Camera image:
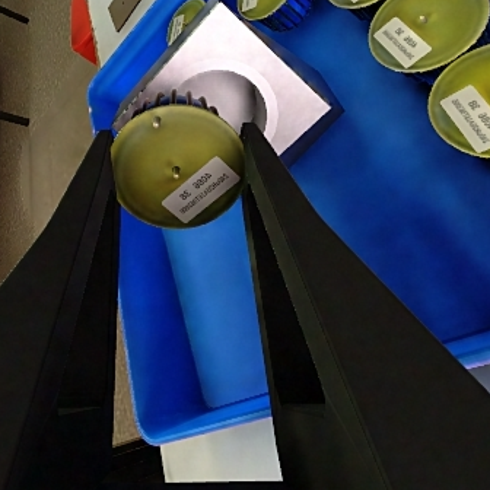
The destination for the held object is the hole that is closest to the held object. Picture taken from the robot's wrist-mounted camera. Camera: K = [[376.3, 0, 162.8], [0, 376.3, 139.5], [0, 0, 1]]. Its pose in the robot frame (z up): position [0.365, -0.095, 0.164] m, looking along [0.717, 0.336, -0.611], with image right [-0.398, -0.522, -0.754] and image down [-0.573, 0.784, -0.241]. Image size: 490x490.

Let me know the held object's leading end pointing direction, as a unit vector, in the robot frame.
[0.88, -0.02, -0.47]
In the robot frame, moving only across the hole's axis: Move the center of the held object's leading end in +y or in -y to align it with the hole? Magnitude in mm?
-y, 8.0 mm
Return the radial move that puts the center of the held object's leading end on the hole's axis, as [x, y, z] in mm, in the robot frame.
[-5.3, -8.0, -9.5]
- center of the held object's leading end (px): (175, 132)
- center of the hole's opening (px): (215, 120)
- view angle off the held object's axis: 23°
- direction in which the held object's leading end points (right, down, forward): [0.02, -0.41, 0.91]
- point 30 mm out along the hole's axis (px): (227, 158)
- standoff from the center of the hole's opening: 8.1 mm
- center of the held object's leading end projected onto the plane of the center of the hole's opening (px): (175, 123)
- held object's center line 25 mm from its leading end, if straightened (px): (176, 167)
